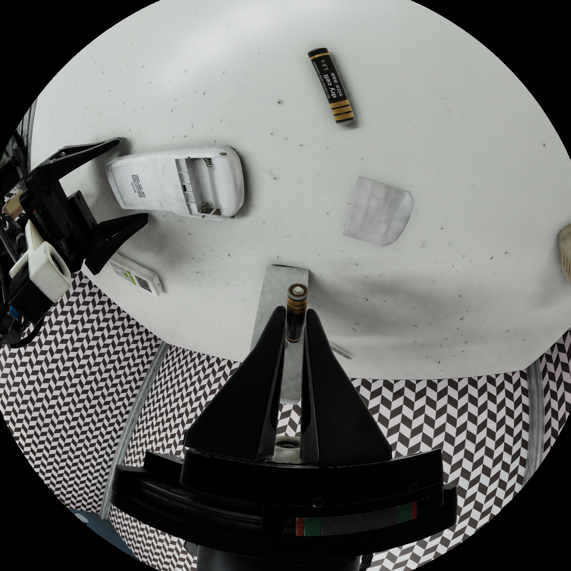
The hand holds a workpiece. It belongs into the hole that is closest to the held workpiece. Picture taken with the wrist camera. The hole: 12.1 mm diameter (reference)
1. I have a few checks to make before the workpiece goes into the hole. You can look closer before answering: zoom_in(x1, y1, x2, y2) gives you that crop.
zoom_in(240, 290, 340, 390)
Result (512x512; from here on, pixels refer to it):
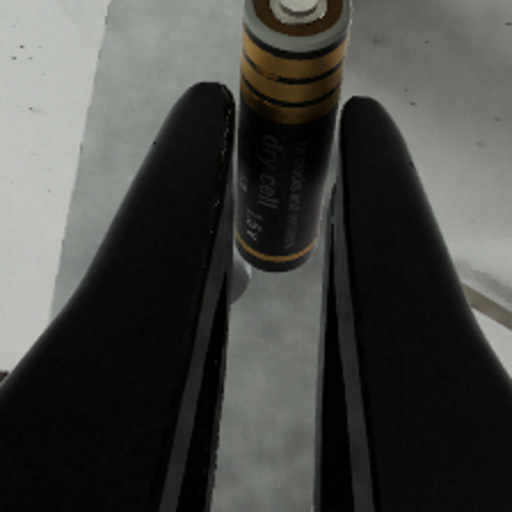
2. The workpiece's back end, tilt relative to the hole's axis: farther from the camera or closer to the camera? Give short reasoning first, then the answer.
If it were straight, the workpiece would be seen about 23° from end-on
It's seen about 31° from end-on
Its back end leans 31 - 23 = 8° farther from the camera, so its leading end points closer to the camera
Final answer: Farther
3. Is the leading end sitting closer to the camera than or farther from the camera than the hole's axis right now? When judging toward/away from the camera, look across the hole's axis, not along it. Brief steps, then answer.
Leading end at (275, 241), hole at (206, 270)
Gap along the axis ≈ 18.3 mm
Pushed straight in, it lands at (268, 293)
Its miss has a component of 19.6 px closer to the camera
Scale that way ≈ 6.76 px/mm
Offset = 19.6 / 6.76 = 2.9 mm
Final answer: Closer
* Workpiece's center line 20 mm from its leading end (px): (284, 146)
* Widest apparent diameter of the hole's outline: 89 px
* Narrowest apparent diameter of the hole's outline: 81 px
